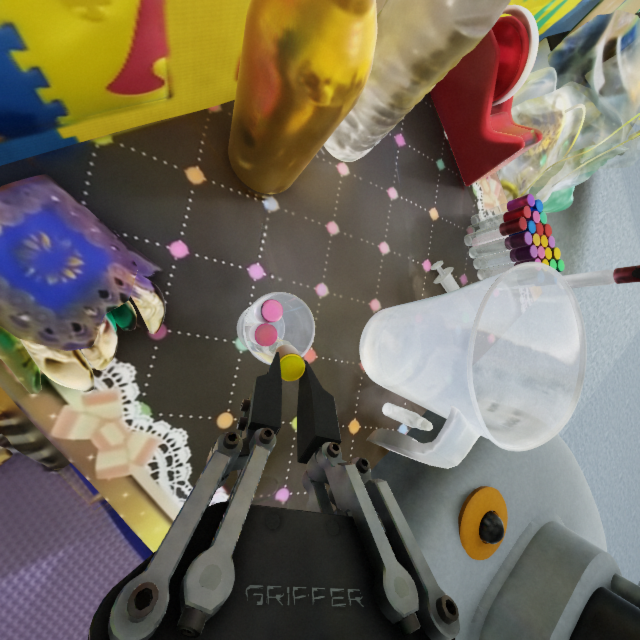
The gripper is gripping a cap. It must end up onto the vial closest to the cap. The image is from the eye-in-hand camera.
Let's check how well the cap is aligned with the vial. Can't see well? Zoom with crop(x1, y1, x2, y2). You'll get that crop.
crop(240, 310, 340, 410)
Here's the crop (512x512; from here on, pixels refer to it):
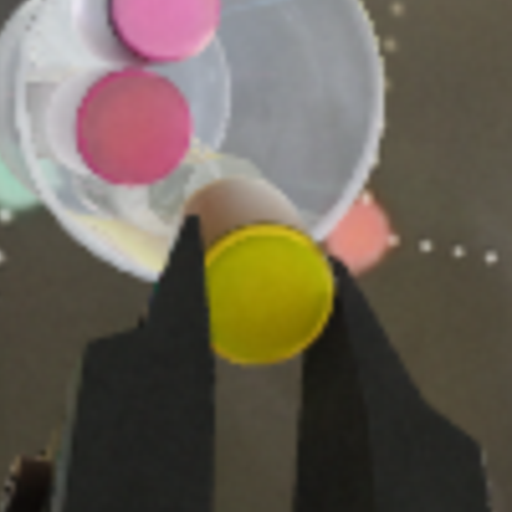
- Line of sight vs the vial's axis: 18°
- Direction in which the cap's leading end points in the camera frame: [-0.25, -0.14, 0.96]
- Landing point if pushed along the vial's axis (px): [188, 225]
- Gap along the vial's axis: 22.1 mm
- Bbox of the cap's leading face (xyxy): [169, 176, 300, 304]
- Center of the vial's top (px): [227, 198]
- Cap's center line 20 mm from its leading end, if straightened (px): [288, 257]
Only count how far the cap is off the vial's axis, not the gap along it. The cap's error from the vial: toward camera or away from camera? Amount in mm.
Toward camera, 4.4 mm.
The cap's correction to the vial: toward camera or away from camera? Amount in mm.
Away from camera, 4.4 mm.
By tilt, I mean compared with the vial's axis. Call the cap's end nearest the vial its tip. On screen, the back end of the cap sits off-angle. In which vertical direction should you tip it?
Up
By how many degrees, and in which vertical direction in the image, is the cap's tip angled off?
12° up
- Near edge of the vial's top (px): [186, 187]
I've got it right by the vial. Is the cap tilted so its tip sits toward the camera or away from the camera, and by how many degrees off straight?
Tip away from the camera, 7°
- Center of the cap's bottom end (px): [235, 240]
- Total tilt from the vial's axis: 14°
